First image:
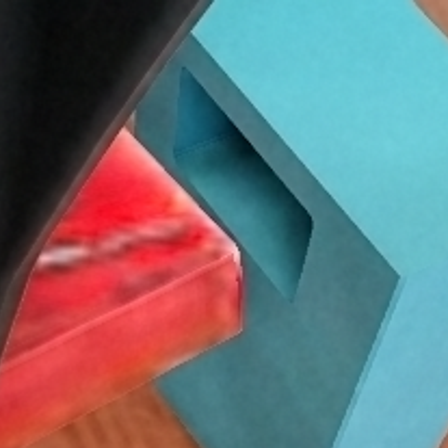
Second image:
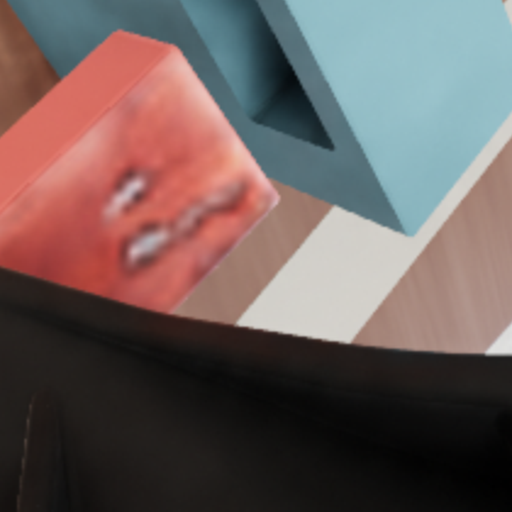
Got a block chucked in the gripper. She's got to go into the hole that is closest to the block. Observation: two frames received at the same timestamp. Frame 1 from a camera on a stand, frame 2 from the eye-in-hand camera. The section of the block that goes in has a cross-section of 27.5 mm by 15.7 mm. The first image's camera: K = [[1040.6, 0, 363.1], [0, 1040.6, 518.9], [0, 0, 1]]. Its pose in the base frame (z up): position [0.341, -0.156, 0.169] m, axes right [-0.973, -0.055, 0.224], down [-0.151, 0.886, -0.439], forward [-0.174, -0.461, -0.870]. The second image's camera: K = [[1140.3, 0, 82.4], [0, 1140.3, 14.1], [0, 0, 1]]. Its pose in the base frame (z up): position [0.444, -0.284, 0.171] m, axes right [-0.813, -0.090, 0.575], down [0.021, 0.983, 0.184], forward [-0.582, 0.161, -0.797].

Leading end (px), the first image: (184, 225)
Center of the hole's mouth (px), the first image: (238, 188)
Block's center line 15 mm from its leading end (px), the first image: (80, 274)
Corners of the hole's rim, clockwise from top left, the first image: (181, 61), (315, 220), (292, 307), (173, 160)
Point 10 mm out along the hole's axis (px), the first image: (173, 214)
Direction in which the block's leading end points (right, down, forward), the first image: [0.78, -0.50, 0.37]
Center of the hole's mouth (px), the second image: (251, 63)
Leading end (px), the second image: (201, 111)
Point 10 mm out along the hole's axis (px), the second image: (202, 116)
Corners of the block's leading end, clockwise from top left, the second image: (117, 24), (179, 41), (288, 199), (220, 170)
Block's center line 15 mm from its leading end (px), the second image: (120, 191)
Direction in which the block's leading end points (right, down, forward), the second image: [0.71, -0.65, 0.27]
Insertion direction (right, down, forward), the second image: [0.67, -0.67, 0.33]
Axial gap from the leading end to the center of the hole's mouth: 8.9 mm
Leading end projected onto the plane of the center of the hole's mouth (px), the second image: (244, 64)
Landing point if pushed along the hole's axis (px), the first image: (240, 202)
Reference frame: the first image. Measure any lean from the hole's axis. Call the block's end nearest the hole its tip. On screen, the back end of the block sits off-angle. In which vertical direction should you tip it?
Up
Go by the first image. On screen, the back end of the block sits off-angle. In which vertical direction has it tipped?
Down
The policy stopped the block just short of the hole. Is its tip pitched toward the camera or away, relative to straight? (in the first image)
Its tip is pitched toward the camera.
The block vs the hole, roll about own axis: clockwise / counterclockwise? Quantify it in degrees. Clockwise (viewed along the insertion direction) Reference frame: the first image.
8.3° counterclockwise
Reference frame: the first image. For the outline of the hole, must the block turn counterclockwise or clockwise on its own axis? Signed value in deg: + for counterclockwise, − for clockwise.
-8.3
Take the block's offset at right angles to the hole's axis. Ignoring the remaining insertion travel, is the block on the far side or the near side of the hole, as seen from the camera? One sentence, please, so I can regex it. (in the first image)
It is on the far side.
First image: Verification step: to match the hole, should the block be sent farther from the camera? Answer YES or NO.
NO
